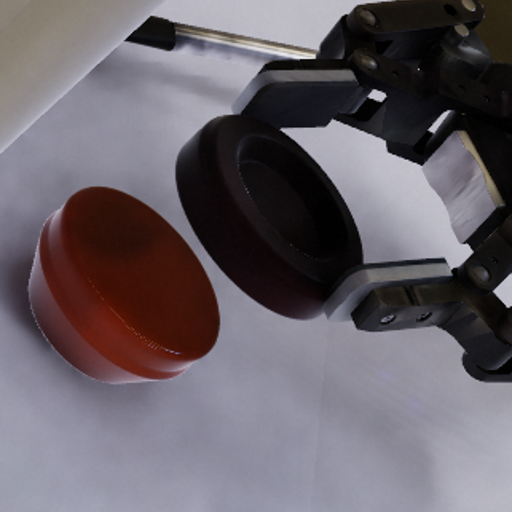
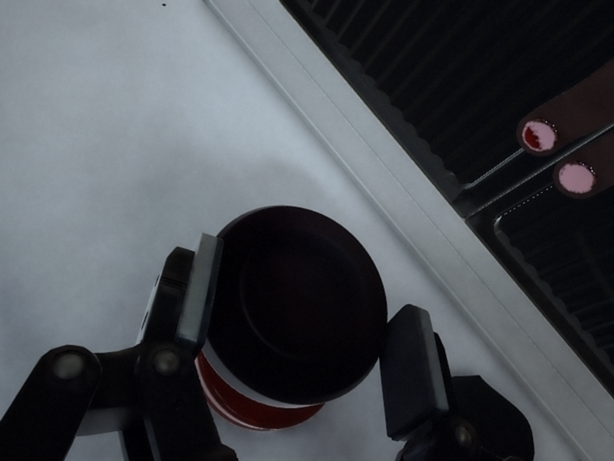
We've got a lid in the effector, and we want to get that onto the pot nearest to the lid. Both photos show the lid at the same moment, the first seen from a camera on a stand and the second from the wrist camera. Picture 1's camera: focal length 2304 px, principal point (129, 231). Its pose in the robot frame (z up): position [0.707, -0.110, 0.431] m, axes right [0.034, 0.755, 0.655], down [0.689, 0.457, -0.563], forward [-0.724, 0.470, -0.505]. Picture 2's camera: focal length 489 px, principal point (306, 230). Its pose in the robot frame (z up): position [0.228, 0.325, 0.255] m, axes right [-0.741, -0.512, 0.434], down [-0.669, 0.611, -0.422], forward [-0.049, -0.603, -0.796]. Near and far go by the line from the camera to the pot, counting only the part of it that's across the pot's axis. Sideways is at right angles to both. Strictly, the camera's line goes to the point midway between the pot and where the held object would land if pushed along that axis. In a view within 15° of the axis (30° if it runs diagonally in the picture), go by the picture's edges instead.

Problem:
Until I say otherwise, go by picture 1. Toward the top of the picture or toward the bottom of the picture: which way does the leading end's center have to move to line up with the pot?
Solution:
up

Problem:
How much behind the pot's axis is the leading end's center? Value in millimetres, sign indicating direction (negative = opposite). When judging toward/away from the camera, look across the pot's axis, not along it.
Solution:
-6

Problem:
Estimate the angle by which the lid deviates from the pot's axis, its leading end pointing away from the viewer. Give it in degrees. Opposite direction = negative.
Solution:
-0.5

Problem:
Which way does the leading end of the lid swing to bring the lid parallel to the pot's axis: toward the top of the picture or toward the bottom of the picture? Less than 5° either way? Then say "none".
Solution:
none

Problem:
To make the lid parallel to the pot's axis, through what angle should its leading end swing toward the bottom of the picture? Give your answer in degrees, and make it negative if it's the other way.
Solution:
0.9
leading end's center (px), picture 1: (252, 229)
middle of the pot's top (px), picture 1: (145, 269)
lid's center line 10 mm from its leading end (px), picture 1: (276, 211)
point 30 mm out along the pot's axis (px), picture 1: (210, 214)
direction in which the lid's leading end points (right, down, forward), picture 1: [-0.67, 0.55, 0.50]
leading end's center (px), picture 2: (285, 307)
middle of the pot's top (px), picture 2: (274, 345)
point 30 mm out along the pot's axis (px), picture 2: (305, 326)
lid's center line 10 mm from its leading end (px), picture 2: (296, 299)
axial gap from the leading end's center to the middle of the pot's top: 41 mm
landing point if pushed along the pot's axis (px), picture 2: (245, 337)
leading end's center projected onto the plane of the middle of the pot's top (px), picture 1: (161, 305)

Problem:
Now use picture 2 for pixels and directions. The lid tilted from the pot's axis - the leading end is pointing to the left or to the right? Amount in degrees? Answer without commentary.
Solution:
0.7° right
